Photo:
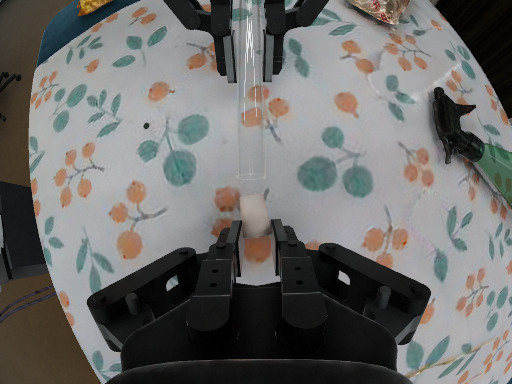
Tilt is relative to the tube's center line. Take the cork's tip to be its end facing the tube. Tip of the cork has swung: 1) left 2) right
1
